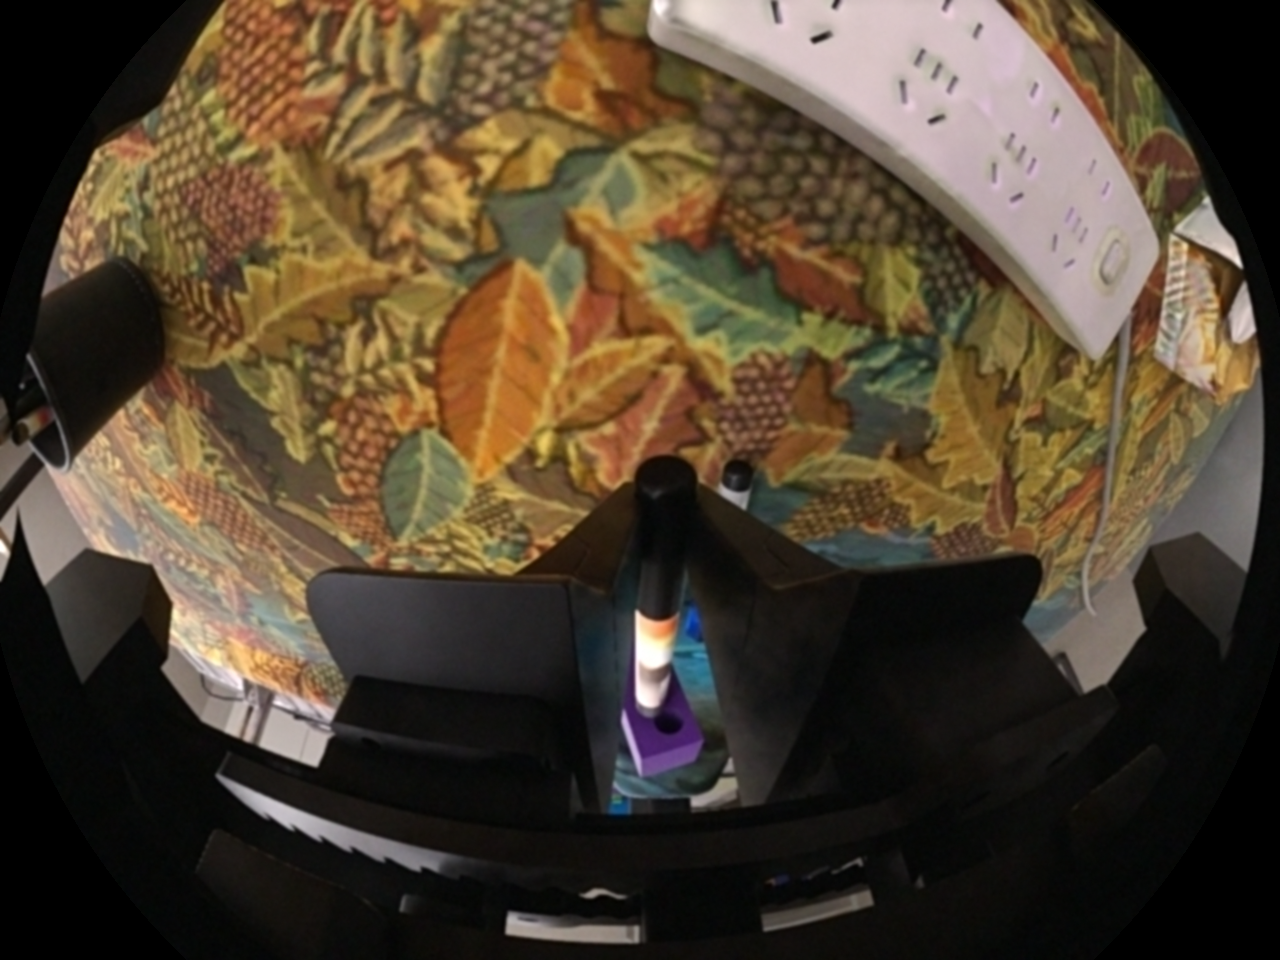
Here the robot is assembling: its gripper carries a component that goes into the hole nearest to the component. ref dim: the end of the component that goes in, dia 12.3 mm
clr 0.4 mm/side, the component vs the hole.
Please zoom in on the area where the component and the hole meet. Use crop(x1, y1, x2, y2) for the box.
crop(590, 640, 720, 770)
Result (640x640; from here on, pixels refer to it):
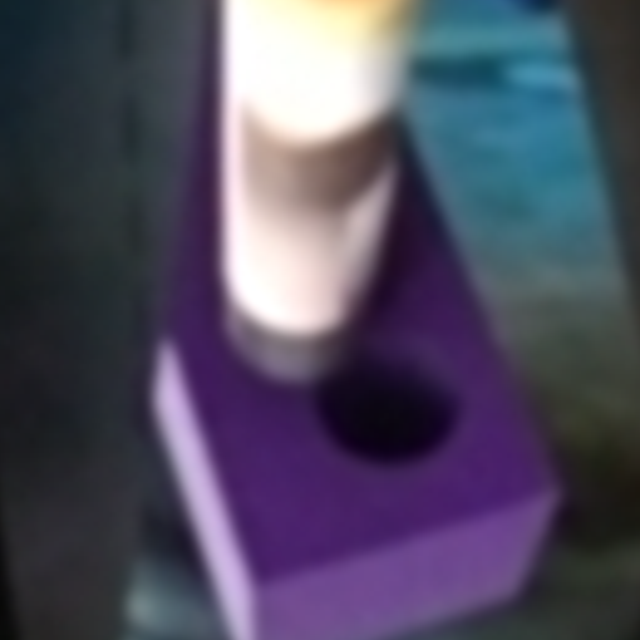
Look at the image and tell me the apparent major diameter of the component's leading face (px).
132 px
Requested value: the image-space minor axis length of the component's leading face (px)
118 px
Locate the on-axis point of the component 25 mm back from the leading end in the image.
(304, 220)
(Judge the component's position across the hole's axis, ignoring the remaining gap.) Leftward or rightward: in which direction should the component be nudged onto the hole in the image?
Rightward
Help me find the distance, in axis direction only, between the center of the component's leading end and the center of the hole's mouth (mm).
2 mm
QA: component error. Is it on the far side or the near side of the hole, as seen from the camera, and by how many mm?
Far side, 5 mm
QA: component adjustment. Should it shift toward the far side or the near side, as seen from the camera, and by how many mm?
Near side, 5 mm
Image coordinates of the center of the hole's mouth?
(389, 396)
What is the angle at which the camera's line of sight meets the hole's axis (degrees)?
20 deg
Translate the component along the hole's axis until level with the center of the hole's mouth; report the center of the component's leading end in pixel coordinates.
(296, 333)
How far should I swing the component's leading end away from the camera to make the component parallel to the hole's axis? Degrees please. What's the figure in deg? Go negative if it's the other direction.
-1
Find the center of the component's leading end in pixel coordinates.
(296, 326)
